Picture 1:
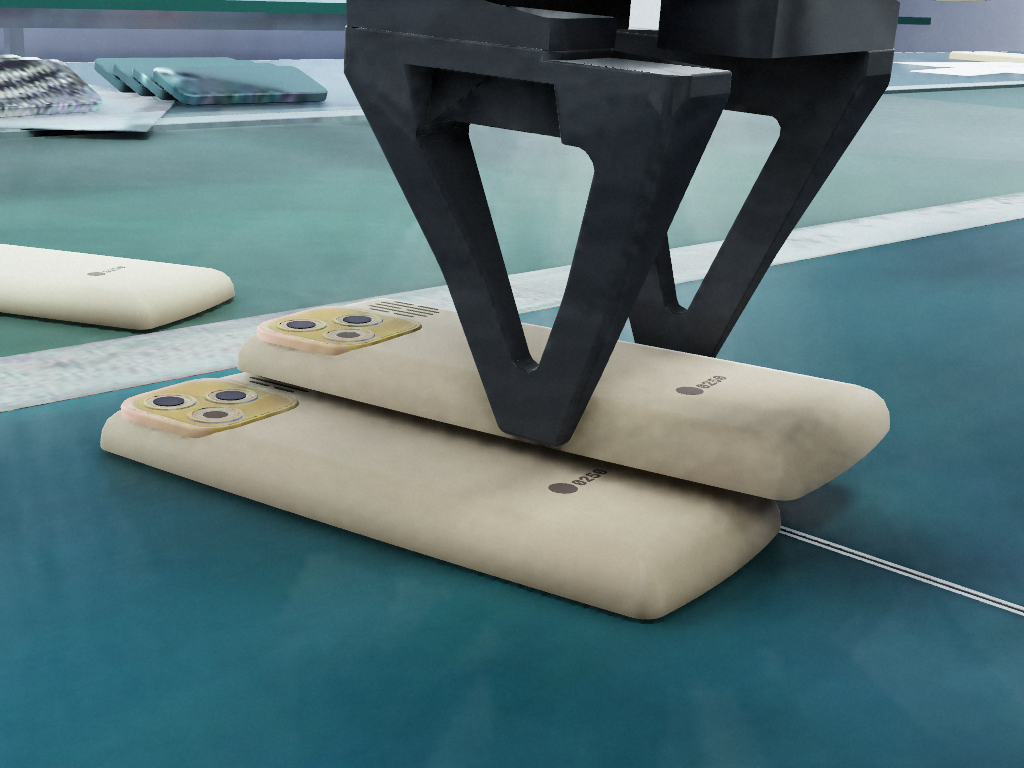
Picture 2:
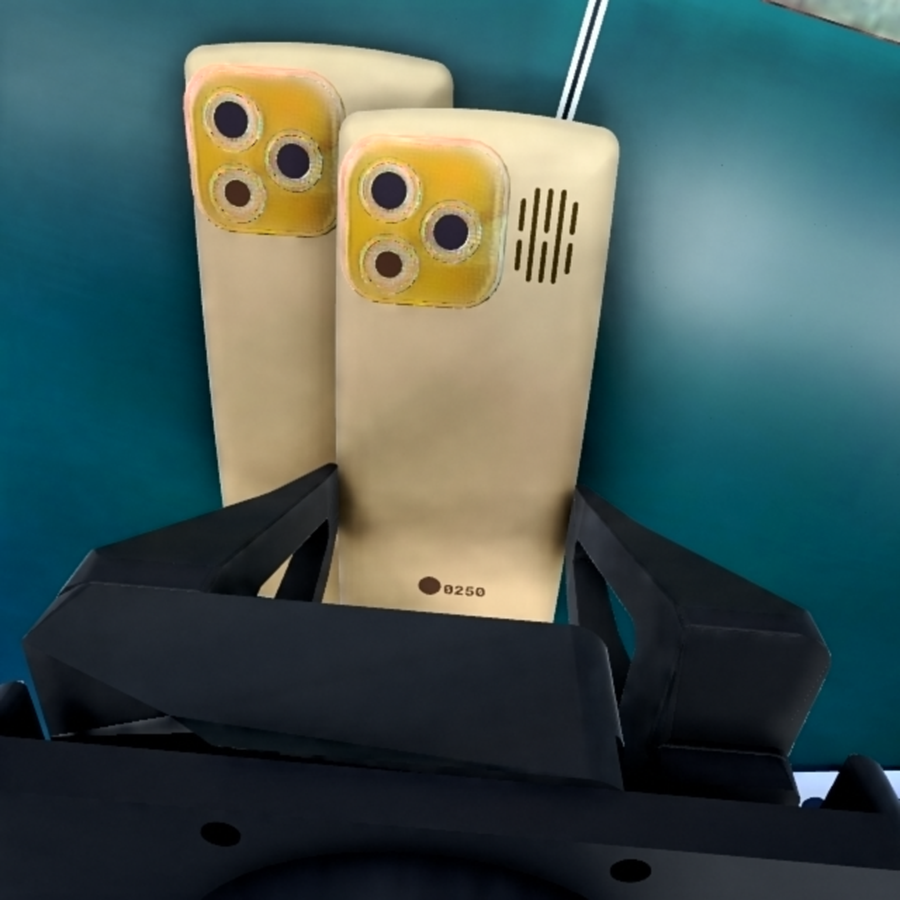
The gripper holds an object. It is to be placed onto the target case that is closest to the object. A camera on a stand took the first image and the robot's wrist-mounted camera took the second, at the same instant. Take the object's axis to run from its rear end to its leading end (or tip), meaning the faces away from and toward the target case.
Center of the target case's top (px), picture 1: (418, 439)
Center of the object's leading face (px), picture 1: (546, 396)
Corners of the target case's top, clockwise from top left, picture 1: (102, 404), (254, 359), (765, 477), (654, 553)
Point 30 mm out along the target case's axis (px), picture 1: (422, 290)
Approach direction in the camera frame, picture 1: [-0.04, 0.96, 0.28]
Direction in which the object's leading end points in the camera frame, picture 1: [-0.03, 0.96, 0.28]
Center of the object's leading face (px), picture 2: (458, 439)
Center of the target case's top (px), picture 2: (317, 386)
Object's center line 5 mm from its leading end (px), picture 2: (457, 450)
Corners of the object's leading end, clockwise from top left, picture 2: (328, 101), (632, 119), (546, 668), (342, 652)
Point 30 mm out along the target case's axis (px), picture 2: (286, 451)
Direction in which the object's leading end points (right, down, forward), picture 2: [0.06, -0.48, 0.88]
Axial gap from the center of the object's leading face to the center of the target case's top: 3.4 mm
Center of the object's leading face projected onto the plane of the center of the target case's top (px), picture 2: (458, 432)
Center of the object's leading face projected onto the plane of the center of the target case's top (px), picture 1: (545, 411)
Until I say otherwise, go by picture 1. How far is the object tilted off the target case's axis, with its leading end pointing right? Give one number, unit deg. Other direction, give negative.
1
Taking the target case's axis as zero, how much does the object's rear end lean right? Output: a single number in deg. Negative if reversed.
-1
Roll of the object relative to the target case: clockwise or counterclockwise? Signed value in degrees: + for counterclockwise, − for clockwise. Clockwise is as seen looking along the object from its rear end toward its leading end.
-1
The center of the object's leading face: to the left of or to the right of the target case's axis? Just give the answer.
Right
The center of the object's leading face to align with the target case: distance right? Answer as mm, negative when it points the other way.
-25.7
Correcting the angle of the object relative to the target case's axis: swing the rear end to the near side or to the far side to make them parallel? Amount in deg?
0°
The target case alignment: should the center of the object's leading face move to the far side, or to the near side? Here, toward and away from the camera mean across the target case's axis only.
Near side
